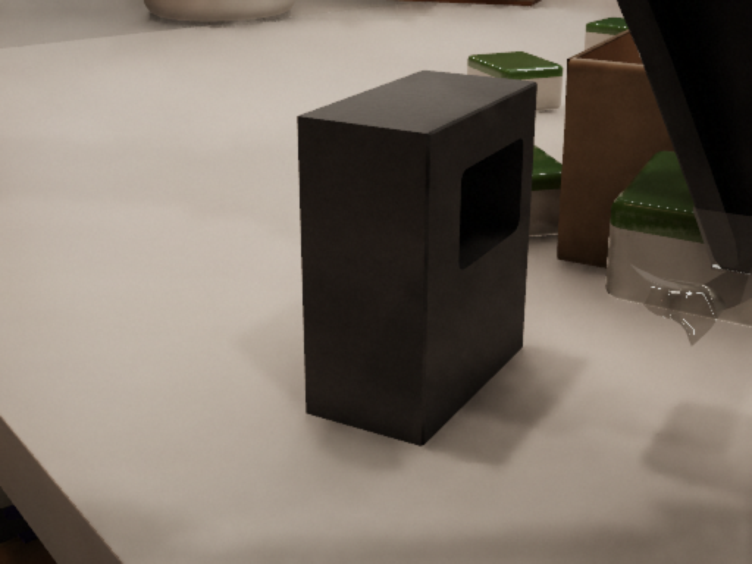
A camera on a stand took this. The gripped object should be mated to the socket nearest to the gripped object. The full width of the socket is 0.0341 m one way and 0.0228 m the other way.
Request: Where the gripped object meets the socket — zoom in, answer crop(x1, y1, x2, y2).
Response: crop(380, 10, 750, 380)
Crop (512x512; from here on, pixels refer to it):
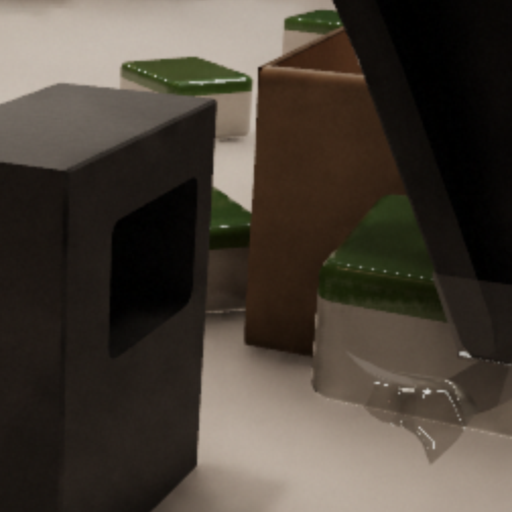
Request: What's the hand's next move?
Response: Turn the gripped object 6° clockwise, as seen from its back end. Shift the gripped object 0.9 mm toward the bottom of the picture and 1.8 mm to the far side. Then slide it straight in.
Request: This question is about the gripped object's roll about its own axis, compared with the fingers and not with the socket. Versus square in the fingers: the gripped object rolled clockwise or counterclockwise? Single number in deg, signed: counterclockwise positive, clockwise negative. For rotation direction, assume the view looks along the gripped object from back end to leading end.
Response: 7
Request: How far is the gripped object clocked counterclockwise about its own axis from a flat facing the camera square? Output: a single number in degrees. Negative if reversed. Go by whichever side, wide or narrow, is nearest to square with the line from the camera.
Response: 25
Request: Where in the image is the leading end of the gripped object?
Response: [343, 290]
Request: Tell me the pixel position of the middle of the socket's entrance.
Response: [155, 265]
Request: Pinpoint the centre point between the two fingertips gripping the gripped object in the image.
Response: [501, 321]
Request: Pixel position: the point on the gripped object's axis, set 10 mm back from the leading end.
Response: [409, 302]
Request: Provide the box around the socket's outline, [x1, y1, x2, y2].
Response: [107, 174, 198, 364]
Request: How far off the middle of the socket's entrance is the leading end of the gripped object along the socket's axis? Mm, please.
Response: 31.6 mm
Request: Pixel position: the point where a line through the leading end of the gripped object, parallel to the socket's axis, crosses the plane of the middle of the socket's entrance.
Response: [151, 259]
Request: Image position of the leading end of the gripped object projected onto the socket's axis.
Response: [345, 296]
